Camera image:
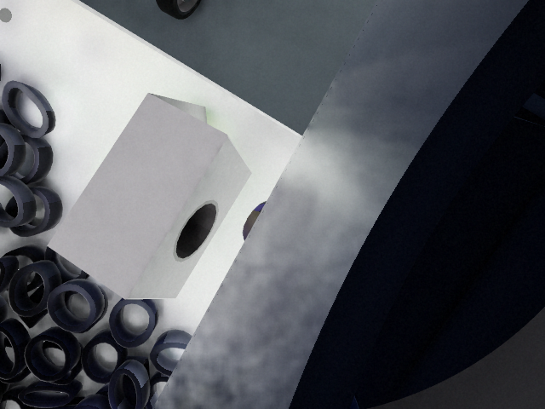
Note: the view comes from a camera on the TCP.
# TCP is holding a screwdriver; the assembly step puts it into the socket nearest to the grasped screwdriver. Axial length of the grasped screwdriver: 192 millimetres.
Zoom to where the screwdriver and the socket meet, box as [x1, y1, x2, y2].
[130, 110, 350, 330]
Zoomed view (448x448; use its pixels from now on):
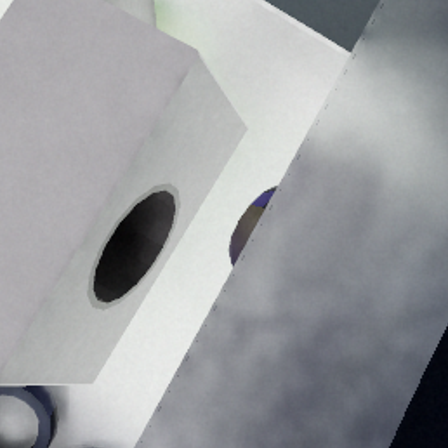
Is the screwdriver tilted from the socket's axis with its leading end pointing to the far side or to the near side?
far side
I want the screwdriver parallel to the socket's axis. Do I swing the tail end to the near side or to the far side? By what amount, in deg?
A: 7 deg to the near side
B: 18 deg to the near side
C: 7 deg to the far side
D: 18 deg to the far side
C
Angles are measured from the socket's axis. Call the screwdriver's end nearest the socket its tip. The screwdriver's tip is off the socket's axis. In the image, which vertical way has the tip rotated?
Up
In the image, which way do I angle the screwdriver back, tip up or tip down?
Tip down
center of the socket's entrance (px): (136, 247)
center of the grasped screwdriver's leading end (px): (257, 224)
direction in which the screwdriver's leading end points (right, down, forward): [-0.80, -0.48, 0.35]
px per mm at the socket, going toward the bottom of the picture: 4.6
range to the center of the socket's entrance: 19.1 cm
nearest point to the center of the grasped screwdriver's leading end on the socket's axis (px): (218, 296)
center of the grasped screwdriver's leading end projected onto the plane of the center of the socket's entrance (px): (173, 176)
